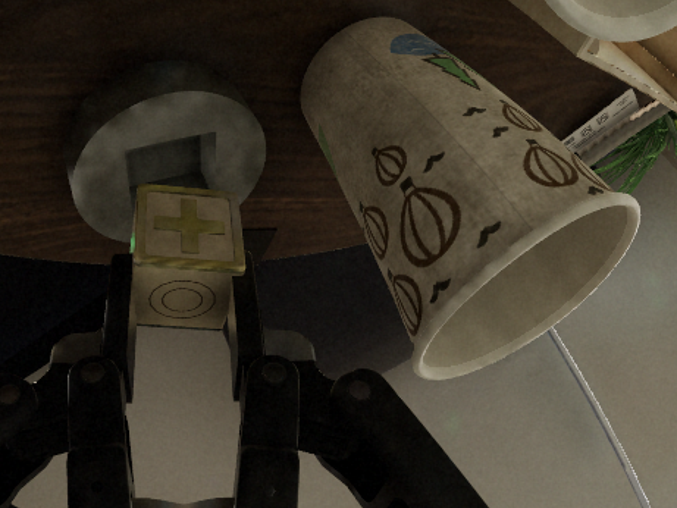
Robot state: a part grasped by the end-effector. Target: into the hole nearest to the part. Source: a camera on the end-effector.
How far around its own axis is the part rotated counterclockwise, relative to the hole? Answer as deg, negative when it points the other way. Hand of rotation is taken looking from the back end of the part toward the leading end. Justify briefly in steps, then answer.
Across its leading end, its midline runs from (133, 218) to (227, 226)
Matched to the hole, that would run from (133, 223) to (228, 221)
So it's rolled about 9° clockwise
Answer: -9
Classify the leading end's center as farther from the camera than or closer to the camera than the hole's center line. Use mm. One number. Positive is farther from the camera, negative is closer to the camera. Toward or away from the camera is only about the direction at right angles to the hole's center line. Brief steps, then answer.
Leading end at (180, 222), hole at (172, 176)
Gap along the axis ≈ 31.0 mm
Pushed straight in, it lands at (154, 158)
Its miss has a component of 23.8 px closer to the camera
Scale that way ≈ 2.02 px/mm
Offset = 23.8 / 2.02 = 11.8 mm
Answer: -11.8
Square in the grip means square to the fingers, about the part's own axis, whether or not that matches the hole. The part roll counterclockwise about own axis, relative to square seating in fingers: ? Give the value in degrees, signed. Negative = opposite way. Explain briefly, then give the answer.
Across its leading end, its midline runs from (133, 218) to (227, 226)
Square in the fingers, that would run from (133, 222) to (228, 221)
So it's rolled about 8° clockwise
Answer: -8
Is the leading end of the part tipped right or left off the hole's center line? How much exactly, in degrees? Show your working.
Leading end at (180, 222)
20 mm back along its center line: (181, 274)
If it were straight, that would be at (200, 271)
The difference has a component of 18.5 px left
At about 3.47 px/mm, that's 18.5 / 3.47 = 5.3 mm
Its back end leans asin(5.3 / 20) = 15° that way, so its leading end points right
Answer: Right, 15 degrees
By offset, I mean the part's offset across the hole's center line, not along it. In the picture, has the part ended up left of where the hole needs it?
Yes
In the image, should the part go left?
No
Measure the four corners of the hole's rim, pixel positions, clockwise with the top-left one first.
(124, 150), (216, 131), (214, 200), (133, 218)
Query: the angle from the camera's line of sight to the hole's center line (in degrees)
46 degrees
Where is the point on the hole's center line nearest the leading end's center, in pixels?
(199, 239)
